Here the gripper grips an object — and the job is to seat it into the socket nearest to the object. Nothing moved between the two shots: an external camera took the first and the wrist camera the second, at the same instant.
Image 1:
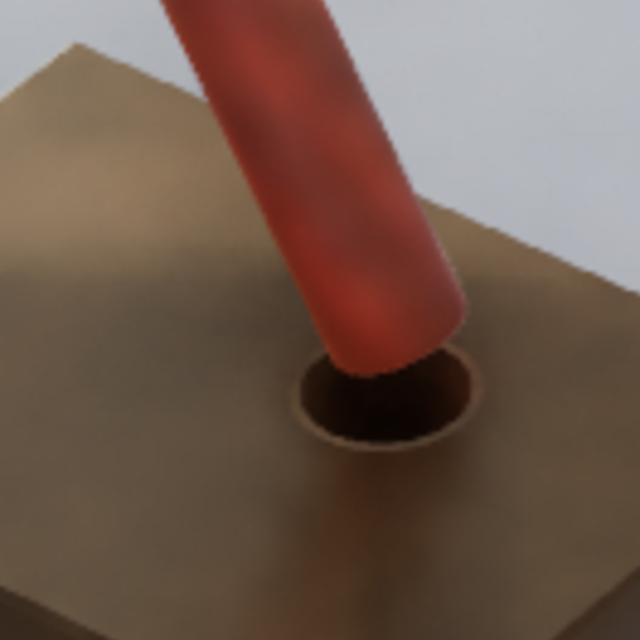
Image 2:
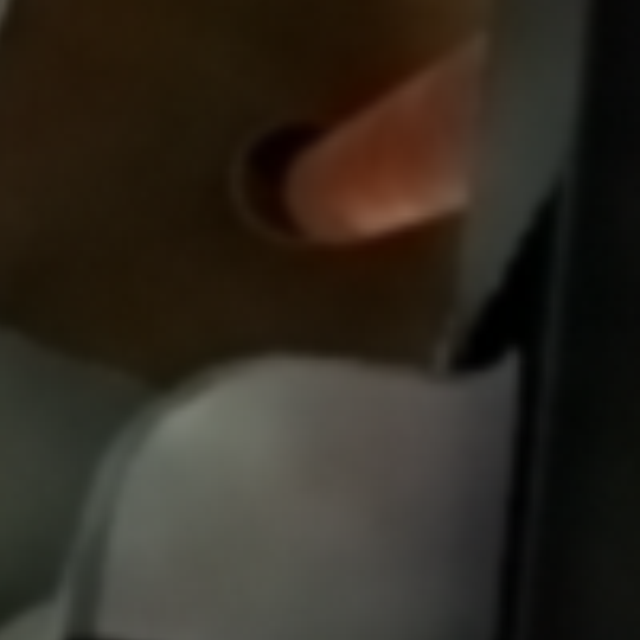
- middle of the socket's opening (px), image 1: (385, 390)
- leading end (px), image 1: (402, 337)
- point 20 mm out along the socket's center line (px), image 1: (370, 115)
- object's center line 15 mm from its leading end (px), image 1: (300, 122)
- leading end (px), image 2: (337, 191)
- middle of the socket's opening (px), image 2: (301, 181)
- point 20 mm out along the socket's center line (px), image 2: (303, 272)
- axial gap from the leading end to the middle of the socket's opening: 2 mm
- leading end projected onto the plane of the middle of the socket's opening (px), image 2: (337, 184)
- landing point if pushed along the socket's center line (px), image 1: (404, 361)

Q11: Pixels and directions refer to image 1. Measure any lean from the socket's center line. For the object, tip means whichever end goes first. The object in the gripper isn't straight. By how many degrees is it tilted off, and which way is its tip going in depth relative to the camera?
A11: 13°, tip toward the camera

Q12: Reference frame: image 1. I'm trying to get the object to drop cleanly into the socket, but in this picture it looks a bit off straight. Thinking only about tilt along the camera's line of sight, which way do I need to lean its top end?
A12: Toward the camera

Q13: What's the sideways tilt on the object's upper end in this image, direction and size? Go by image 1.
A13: Left, 20°

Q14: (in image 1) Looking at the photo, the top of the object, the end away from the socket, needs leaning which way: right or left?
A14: right

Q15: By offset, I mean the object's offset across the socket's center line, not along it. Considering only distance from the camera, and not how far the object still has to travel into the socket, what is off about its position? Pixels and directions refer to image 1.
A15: It is too far from the camera

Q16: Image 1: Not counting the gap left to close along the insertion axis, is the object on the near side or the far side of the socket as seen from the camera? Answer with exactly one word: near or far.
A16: far

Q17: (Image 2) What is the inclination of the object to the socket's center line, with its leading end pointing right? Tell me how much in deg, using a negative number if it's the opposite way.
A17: -6

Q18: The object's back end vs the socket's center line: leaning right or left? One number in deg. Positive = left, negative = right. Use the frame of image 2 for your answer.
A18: -6
